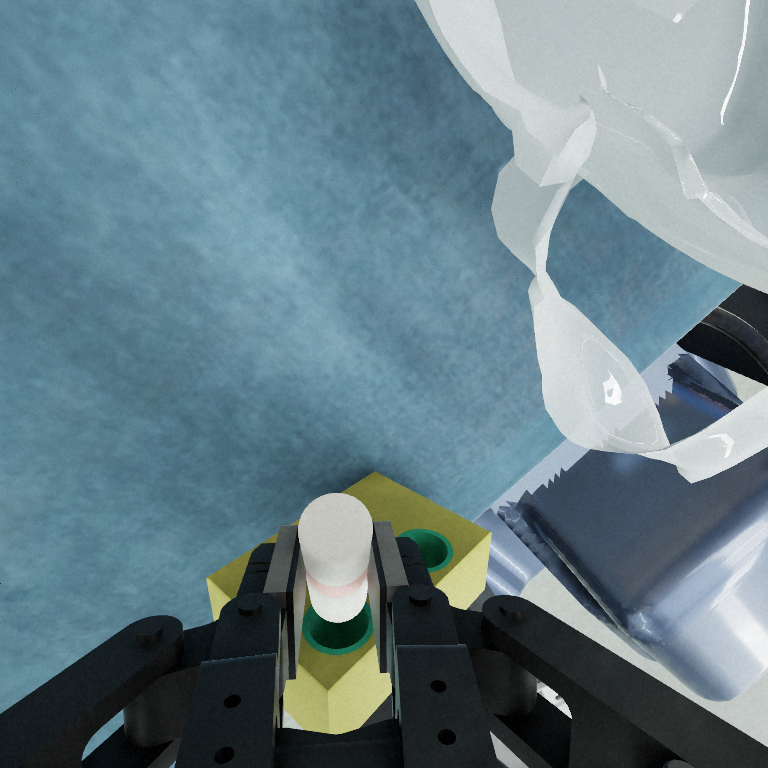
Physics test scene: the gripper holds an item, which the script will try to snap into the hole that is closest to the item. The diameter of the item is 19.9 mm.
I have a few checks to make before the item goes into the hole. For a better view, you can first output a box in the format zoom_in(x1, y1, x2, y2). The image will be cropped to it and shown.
zoom_in(210, 410, 510, 710)
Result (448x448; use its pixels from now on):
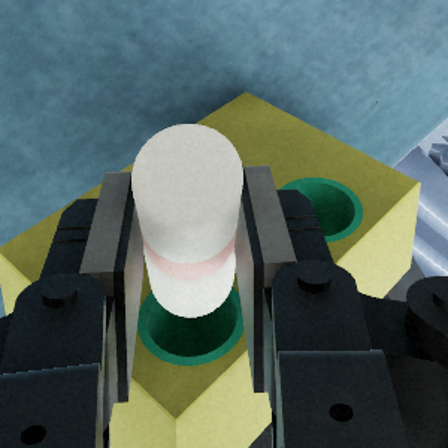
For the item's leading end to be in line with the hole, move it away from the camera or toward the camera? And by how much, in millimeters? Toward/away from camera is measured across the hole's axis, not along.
0 mm
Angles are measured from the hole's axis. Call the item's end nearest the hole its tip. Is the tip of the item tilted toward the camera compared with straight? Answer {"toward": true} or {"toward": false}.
{"toward": false}
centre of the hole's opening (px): [192, 316]
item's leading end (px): [192, 273]
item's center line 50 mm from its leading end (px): [188, 194]
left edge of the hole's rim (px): [146, 320]
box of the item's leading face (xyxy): [149, 231, 234, 318]
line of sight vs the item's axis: 15.7 deg
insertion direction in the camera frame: [-0.01, 0.91, 0.42]
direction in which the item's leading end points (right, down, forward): [-0.06, 0.62, 0.79]
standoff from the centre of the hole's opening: 14 mm
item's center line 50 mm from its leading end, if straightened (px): [185, 98]
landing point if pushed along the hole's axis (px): [193, 316]
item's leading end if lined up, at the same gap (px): [190, 274]
